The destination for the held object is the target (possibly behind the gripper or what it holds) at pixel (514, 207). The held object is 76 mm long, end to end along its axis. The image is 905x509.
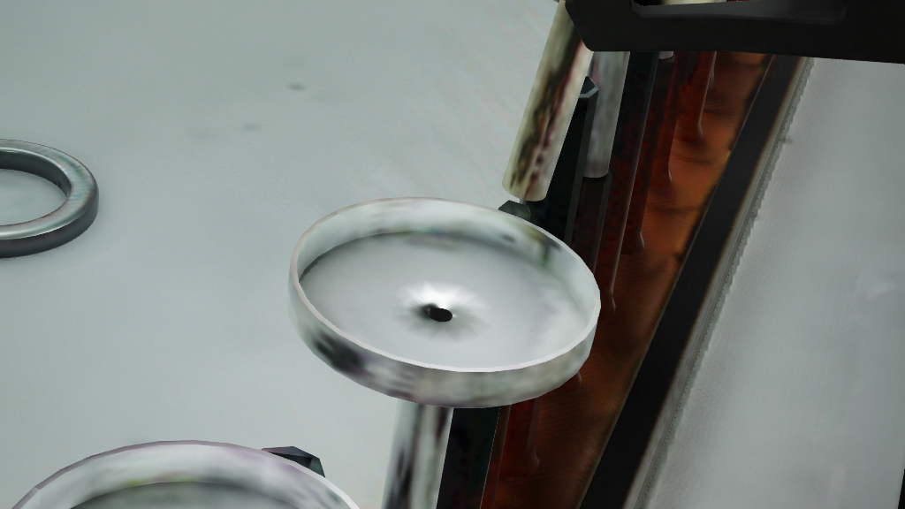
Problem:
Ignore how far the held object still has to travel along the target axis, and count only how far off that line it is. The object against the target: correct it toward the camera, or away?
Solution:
toward the camera

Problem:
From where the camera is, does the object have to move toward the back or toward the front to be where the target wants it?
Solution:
front

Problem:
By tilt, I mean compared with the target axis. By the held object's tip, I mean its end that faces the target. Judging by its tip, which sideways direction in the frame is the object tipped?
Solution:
Left

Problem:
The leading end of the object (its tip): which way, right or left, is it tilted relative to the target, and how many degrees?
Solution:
Left, 8°

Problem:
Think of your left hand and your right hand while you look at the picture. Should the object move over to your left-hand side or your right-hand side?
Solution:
It should move over to the left-hand side.

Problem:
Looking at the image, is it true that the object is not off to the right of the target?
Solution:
No
